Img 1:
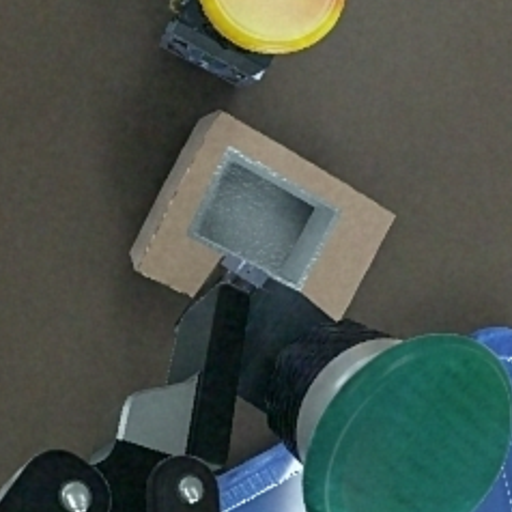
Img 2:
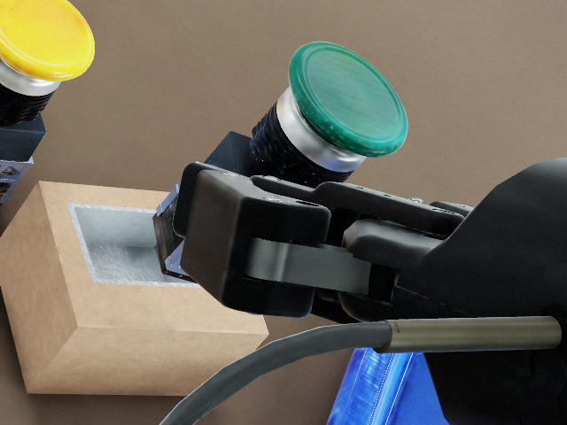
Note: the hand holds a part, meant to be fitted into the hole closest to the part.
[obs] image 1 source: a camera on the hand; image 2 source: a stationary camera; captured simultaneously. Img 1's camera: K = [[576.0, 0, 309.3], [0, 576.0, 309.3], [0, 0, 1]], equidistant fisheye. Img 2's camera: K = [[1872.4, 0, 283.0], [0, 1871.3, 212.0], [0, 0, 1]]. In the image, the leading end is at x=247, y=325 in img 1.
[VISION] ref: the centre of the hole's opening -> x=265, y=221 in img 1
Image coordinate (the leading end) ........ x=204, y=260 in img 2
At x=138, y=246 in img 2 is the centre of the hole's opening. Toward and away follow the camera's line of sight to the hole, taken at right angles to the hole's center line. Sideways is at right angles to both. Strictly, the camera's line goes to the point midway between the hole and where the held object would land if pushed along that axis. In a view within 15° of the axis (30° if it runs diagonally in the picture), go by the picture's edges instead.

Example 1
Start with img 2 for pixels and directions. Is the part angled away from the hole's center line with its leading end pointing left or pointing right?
left
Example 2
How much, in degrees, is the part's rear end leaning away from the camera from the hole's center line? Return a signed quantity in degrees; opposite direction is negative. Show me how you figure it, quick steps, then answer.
Leading end at x=204, y=260
50 mm back along its center line: x=296, y=156
If it were straight, that would be at x=286, y=159
The difference has a component of 9.2 px farther from the camera
At about 2.22 px/mm, that's 9.2 / 2.22 = 4.1 mm
Its rear end leans asin(4.1 / 50) = 5° that way, so its leading end points closer to the camera
Answer: 5
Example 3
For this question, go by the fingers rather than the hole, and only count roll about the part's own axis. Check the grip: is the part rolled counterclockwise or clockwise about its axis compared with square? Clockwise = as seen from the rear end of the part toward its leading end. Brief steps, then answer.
Across its leading end, its midline runs from x=154, y=245 to x=253, y=275
Square in the fingers, that would run from x=157, y=255 to x=251, y=265
So it's rolled about 12° clockwise
Answer: clockwise
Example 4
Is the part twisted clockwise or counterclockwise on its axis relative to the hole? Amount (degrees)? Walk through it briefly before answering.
Across its leading end, its midline runs from x=154, y=245 to x=253, y=275
Matched to the hole, that would run from x=156, y=254 to x=251, y=266
So it's rolled about 11° clockwise
Answer: 11° clockwise
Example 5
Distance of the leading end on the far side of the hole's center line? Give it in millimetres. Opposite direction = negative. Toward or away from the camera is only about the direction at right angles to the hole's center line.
-20.1
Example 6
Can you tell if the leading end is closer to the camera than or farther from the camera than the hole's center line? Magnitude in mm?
20.1 mm closer
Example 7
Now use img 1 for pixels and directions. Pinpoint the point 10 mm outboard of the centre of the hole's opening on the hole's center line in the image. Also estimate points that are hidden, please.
x=274, y=224
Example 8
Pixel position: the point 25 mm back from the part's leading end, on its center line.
x=284, y=356
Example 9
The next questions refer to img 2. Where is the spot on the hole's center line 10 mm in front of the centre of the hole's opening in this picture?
x=152, y=227
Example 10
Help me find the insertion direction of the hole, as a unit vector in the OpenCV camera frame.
[-0.49, 0.59, 0.65]
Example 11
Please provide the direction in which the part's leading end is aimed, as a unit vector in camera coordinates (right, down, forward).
[-0.55, 0.60, 0.58]
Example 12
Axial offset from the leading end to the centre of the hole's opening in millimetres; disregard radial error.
31.7 mm
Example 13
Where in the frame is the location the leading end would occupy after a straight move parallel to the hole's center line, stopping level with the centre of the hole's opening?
x=157, y=318
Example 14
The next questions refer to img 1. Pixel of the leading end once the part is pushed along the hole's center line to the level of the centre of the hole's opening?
x=222, y=298
